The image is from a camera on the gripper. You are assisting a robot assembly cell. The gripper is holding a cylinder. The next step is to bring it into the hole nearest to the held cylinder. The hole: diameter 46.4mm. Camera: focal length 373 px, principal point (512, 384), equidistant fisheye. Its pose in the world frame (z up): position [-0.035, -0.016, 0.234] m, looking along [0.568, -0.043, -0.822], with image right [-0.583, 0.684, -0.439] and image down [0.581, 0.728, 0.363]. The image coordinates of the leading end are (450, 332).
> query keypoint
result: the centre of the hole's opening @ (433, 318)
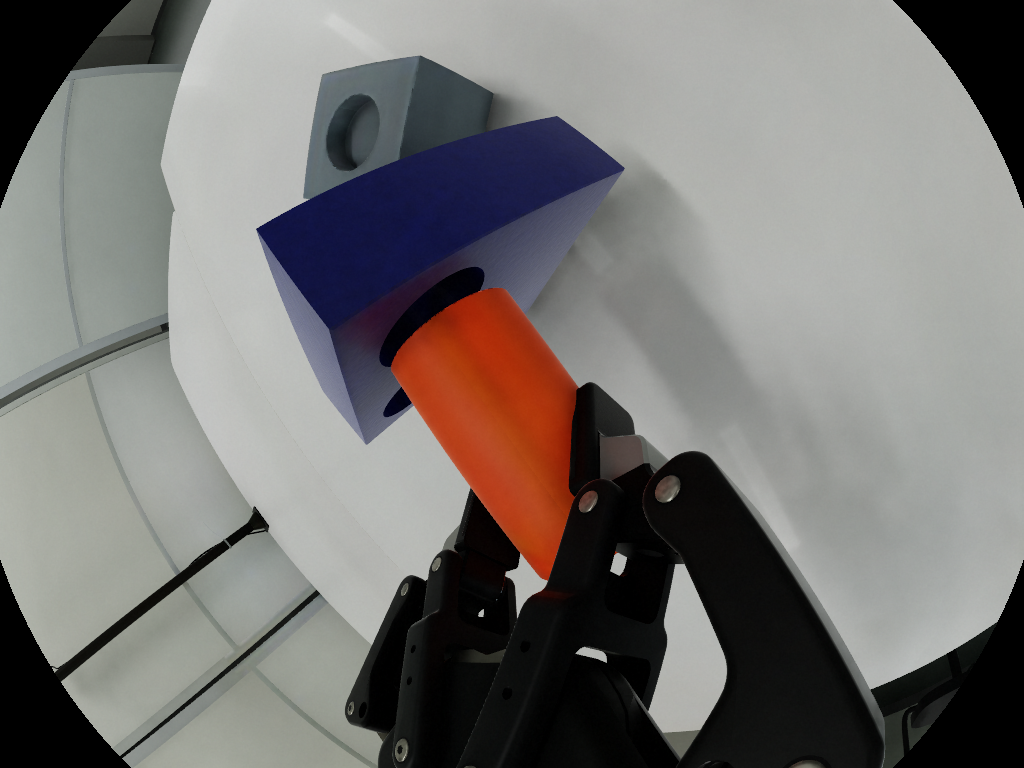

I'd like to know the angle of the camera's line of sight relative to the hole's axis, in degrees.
72°
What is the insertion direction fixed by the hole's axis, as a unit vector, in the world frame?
[0.01, -1.00, 0.00]
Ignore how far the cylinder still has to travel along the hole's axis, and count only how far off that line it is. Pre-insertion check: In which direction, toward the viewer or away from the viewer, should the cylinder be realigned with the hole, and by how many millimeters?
Away from the viewer, 3.4 mm
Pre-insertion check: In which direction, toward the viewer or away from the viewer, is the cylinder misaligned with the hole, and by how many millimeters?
Toward the viewer, 3.4 mm
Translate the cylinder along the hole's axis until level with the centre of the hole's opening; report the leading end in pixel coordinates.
(433, 314)
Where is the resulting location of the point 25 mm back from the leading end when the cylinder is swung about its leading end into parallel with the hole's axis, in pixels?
(503, 388)
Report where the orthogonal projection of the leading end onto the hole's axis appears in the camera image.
(450, 336)
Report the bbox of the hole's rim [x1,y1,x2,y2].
[379, 267, 484, 366]
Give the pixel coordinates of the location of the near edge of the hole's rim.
(416, 300)
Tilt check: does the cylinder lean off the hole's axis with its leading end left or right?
right
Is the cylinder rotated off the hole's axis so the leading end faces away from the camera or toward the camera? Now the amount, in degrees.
away, 2°
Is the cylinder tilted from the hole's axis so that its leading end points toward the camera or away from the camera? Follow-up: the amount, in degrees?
away, 2°
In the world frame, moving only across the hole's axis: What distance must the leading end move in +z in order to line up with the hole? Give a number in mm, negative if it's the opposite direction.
-2.2
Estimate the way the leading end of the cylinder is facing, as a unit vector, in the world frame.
[-0.09, -0.99, -0.10]
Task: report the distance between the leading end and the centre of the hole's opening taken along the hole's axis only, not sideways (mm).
8.5 mm
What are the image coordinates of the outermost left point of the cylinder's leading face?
(395, 373)
